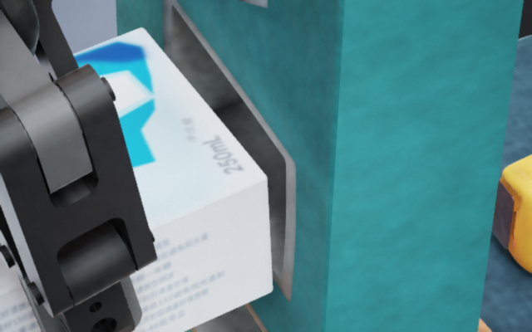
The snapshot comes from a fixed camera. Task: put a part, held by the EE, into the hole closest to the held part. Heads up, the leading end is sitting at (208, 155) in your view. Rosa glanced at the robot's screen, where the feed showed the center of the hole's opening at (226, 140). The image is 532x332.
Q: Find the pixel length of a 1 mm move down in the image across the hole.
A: 4.0

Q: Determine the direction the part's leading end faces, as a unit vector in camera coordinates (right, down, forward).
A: [0.87, -0.37, 0.33]

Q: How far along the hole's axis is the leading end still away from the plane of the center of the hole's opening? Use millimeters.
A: 6 mm

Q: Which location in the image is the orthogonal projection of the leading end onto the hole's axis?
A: (205, 146)

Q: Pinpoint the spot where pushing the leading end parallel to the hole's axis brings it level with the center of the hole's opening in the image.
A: (229, 149)

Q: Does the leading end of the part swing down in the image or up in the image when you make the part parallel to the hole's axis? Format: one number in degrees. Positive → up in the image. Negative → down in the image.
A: -5

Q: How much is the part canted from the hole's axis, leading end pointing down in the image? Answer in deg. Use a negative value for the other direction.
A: -5

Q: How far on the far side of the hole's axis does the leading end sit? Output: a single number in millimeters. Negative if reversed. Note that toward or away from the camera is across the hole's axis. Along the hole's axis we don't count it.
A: 0

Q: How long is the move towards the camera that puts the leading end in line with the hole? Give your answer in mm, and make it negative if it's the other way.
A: 0

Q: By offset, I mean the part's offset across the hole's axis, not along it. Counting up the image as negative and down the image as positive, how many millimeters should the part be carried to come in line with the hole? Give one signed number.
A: -2 mm
